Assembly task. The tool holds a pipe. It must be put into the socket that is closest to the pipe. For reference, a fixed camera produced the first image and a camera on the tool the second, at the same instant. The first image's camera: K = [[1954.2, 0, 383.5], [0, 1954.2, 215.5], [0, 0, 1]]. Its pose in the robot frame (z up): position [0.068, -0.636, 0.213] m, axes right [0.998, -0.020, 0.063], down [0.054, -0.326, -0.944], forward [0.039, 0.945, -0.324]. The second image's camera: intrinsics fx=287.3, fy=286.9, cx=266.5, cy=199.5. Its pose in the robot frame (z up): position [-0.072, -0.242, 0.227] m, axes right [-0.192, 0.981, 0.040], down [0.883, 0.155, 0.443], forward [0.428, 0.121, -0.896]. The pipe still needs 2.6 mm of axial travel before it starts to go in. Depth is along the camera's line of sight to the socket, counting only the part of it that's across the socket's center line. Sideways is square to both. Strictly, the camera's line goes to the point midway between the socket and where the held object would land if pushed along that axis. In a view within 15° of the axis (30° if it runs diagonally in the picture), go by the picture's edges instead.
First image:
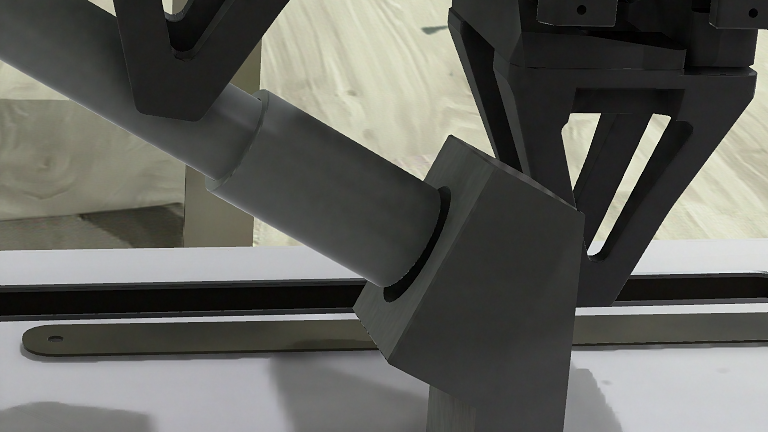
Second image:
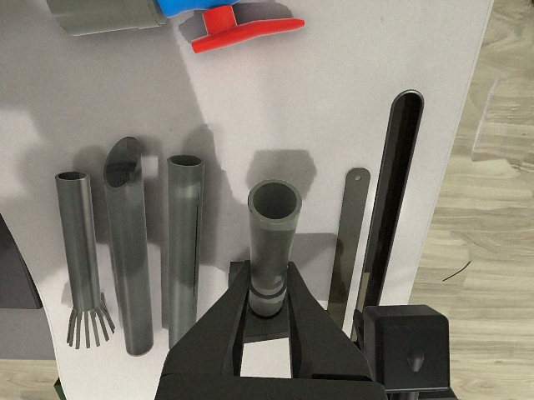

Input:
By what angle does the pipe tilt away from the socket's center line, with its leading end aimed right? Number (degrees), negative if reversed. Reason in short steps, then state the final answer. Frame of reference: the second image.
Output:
Leading end at (265, 298)
50 mm back along its center line: (267, 277)
If it were straight, that would be at (275, 273)
The difference has a component of 6.0 px left
At about 1.57 px/mm, that's 6.0 / 1.57 = 3.8 mm
Its rear end leans asin(3.8 / 50) = 4° that way, so its leading end points right
Final answer: +4
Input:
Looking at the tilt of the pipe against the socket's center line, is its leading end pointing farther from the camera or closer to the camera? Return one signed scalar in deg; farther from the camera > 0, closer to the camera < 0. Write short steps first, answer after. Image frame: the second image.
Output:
Leading end at (265, 298)
50 mm back along its center line: (267, 277)
If it were straight, that would be at (275, 273)
The difference has a component of 6.7 px closer to the camera
At about 1.46 px/mm, that's 6.7 / 1.46 = 4.6 mm
Its rear end leans asin(4.6 / 50) = 5° that way, so its leading end points farther from the camera
Final answer: +5
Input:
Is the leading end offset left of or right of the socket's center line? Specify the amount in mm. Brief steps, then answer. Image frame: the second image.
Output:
Leading end at (265, 298), socket at (265, 299)
Gap along the axis ≈ 2.6 mm
Pushed straight in, it lands at (265, 299)
Its miss has a component of 0.5 px right
Scale that way ≈ 1.28 px/mm
Offset = 0.5 / 1.28 = 0.4 mm
Final answer: right, 0.4 mm
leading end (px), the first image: (407, 237)
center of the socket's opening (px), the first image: (416, 244)
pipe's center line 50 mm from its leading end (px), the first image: (228, 135)
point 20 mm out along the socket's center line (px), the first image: (343, 205)
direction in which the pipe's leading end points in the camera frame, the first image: [0.81, 0.47, 0.35]
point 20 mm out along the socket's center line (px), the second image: (268, 290)
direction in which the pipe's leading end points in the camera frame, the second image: [-0.03, 0.55, 0.83]
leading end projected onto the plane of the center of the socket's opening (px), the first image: (417, 242)
